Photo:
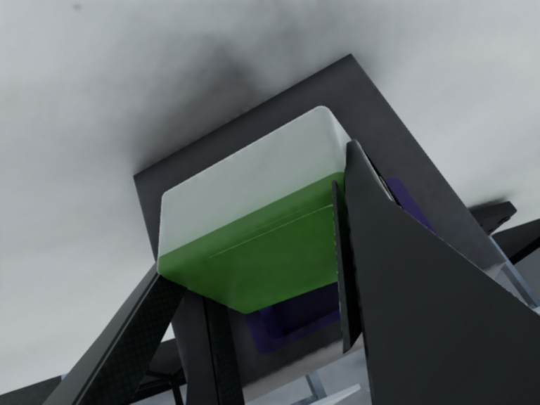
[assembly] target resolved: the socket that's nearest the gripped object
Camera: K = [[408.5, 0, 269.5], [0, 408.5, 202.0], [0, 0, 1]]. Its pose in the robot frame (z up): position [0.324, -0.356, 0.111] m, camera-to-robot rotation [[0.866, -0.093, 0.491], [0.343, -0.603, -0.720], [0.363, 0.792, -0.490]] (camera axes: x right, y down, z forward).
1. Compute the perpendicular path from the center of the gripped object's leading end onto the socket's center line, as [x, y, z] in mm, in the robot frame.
[2.0, 1.8, 3.4]
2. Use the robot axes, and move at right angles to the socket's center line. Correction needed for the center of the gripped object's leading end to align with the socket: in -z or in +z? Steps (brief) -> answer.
Move right ≈ 3.8 mm, along [0.69, 0.61, 0.38]
Move down in the image ≈ 2.1 mm, along [-0.29, -0.25, 0.92]
z: 3.8 × 0.38 + 2.1 × 0.92 = 3.4 mm
Answer: +z
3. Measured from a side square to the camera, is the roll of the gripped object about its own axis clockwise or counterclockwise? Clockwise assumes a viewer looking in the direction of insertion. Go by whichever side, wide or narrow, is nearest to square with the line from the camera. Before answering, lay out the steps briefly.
Across its leading end, its midline runs from (242, 278) to (394, 216)
Square to the camera, that would run from (258, 318) to (365, 181)
So it's rolled about 36° clockwise
Answer: clockwise
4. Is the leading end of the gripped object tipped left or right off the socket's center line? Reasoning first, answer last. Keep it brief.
Leading end at (312, 249)
30 mm back along its center line: (254, 204)
If it were straight, that would be at (283, 212)
The difference has a component of 31.3 px left
At about 3.98 px/mm, that's 31.3 / 3.98 = 7.9 mm
Its tail end leans asin(7.9 / 30) = 15° that way, so its leading end points right
Answer: right
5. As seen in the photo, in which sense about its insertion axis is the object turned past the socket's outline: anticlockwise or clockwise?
clockwise
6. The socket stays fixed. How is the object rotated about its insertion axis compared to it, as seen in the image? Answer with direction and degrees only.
clockwise 12 degrees
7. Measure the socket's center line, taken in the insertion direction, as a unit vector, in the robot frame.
[0.66, -0.75, 0.00]
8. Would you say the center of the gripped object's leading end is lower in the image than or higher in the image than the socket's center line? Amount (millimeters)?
higher, 2.1 mm
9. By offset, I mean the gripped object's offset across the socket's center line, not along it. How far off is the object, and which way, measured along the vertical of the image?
2.1 mm toward the top
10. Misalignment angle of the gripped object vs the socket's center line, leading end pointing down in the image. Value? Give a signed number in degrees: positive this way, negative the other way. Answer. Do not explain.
+7
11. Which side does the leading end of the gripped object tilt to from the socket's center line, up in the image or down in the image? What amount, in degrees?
down, 7 degrees
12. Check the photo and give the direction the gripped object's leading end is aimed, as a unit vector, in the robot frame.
[0.78, -0.59, 0.21]
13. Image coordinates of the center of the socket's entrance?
(330, 262)
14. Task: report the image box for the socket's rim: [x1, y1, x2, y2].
[241, 187, 434, 342]
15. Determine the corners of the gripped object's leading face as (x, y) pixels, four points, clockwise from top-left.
(240, 243), (381, 179), (409, 257), (245, 316)
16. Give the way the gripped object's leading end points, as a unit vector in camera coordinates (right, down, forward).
[0.55, 0.45, 0.70]
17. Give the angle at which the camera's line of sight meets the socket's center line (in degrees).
18 degrees
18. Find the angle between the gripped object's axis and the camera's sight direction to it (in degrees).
37 degrees
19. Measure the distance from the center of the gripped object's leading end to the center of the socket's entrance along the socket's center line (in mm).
8.1 mm
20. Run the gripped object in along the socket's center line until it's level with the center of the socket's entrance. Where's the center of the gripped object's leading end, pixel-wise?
(318, 257)
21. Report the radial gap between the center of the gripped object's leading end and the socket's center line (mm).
4.3 mm
